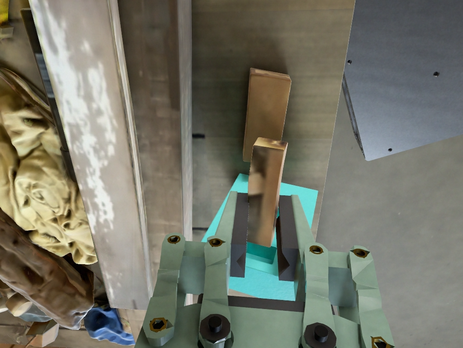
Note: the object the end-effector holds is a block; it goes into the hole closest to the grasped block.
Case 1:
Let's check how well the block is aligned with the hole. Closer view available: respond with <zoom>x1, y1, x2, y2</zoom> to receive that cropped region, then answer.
<zoom>190, 150, 340, 300</zoom>
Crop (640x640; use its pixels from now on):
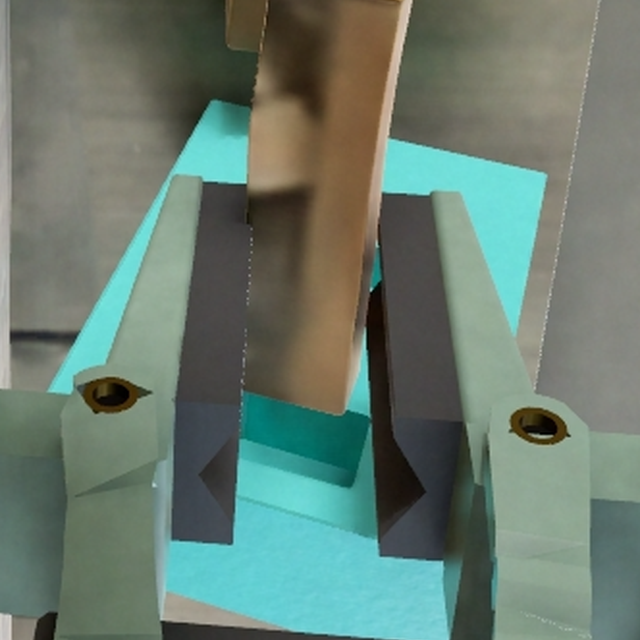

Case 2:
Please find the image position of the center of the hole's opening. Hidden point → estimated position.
[295, 432]

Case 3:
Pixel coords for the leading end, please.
[300, 383]

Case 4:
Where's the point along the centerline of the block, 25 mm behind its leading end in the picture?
[312, 258]

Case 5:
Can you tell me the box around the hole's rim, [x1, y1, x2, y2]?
[214, 380, 373, 490]

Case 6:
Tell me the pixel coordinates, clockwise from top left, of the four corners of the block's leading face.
[261, 347], [360, 375], [342, 422], [239, 392]

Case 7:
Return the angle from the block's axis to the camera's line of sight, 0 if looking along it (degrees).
45

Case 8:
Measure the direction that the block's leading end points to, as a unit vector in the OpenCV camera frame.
[-0.01, 0.82, 0.57]

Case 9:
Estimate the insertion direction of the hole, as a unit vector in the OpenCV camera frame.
[-0.04, 0.82, 0.57]

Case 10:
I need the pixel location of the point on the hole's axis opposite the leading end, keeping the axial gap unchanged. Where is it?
[303, 371]

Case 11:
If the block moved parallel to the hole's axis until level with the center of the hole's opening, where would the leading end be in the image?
[293, 445]

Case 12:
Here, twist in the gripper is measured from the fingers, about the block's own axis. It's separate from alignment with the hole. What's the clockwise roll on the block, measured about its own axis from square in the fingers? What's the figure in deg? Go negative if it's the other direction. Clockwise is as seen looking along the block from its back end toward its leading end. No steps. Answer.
+16

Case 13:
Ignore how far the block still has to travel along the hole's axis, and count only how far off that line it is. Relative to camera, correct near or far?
Far

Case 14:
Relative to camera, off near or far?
Near
